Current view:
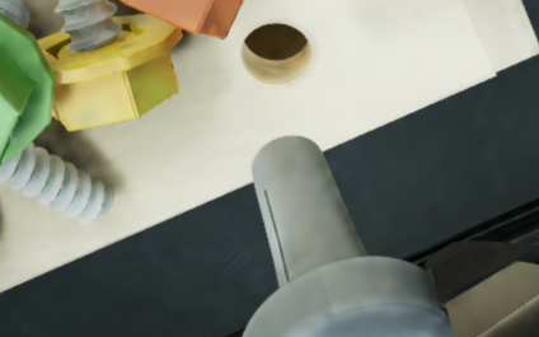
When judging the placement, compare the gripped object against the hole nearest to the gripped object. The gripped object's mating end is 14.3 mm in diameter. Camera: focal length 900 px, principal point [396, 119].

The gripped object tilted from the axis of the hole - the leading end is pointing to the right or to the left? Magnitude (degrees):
10.1° left
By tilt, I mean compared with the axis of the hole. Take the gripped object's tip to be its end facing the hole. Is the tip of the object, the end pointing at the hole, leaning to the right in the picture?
No
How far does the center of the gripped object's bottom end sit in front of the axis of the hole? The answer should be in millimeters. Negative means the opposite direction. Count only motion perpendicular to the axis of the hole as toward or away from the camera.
-0.6
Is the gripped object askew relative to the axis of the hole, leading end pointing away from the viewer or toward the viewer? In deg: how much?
0.4° toward
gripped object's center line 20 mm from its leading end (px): [310, 231]
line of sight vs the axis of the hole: 29.2°
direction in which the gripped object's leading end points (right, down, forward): [-0.29, -0.54, 0.79]
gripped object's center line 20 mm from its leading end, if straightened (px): [290, 232]
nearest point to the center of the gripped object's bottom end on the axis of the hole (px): [278, 162]
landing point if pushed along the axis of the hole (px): [283, 56]
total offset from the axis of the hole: 1.7 mm
